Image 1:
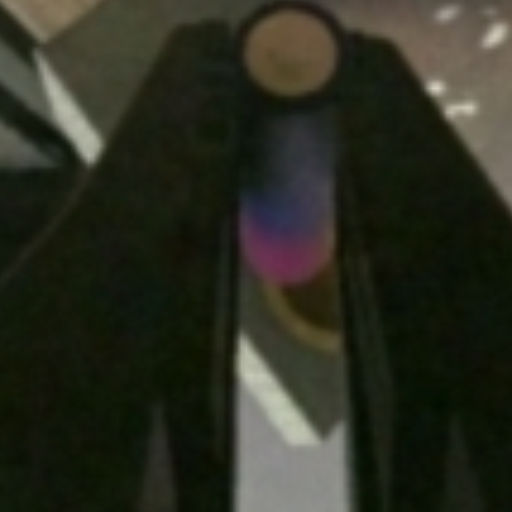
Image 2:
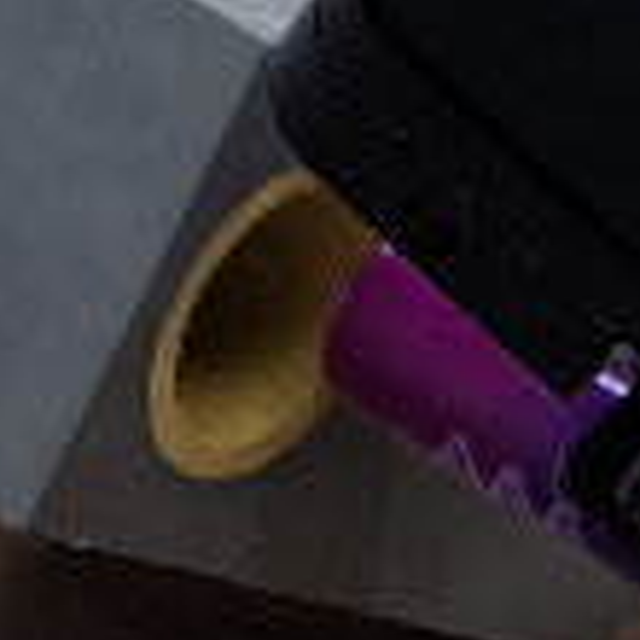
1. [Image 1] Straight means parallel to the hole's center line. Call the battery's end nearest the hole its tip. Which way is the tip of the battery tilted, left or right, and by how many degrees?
Right, 5 degrees
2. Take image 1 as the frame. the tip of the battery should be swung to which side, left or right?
left
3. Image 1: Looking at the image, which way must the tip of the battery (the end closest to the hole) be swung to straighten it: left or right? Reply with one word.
left
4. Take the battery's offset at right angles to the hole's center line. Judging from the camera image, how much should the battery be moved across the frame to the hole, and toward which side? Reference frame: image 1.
5 mm toward the right
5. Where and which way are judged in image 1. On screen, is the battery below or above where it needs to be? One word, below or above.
above
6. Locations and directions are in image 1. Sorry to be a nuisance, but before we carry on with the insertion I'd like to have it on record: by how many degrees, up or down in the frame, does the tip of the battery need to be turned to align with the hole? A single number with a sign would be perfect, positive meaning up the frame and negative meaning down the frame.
+9°
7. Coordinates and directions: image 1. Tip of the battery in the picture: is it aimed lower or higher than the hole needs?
lower
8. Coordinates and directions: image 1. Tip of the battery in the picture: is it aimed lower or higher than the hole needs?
lower
